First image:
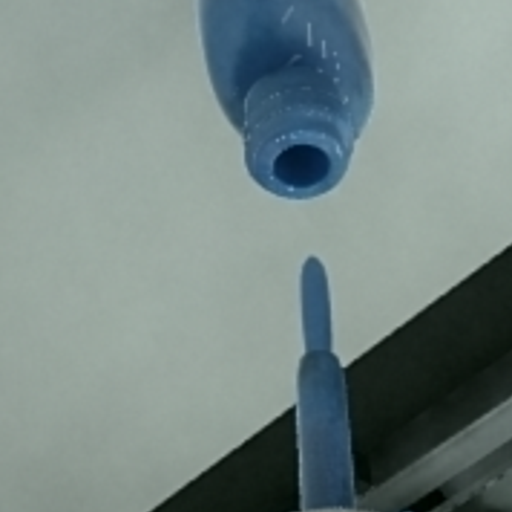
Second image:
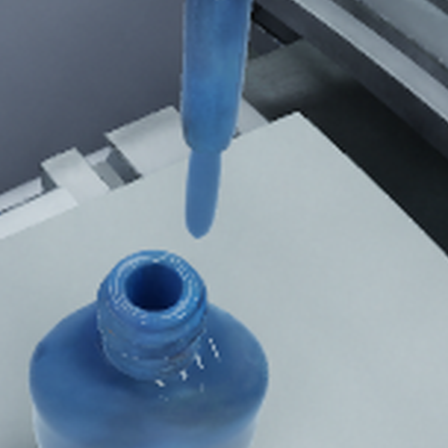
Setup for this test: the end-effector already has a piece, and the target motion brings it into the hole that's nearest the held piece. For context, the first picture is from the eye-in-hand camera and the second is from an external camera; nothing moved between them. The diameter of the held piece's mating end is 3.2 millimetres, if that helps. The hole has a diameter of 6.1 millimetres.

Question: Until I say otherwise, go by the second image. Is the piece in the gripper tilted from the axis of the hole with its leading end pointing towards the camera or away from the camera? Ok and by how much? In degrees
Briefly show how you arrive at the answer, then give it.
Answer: If it were straight, the piece would be seen about 40° from end-on
It's seen about 37° from end-on
Its rear end leans 40 - 37 = 3° towards the camera, so its leading end points away from the camera
Answer: away, 3°
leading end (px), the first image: (312, 260)
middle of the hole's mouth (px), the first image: (301, 166)
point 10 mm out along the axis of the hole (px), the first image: (309, 231)
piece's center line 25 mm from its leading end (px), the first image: (326, 466)
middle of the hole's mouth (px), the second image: (153, 286)
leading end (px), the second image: (197, 233)
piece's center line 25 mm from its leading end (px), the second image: (216, 29)
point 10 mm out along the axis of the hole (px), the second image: (155, 227)
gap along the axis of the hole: 10.2 mm
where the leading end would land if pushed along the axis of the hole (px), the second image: (191, 292)
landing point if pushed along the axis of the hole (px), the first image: (304, 193)
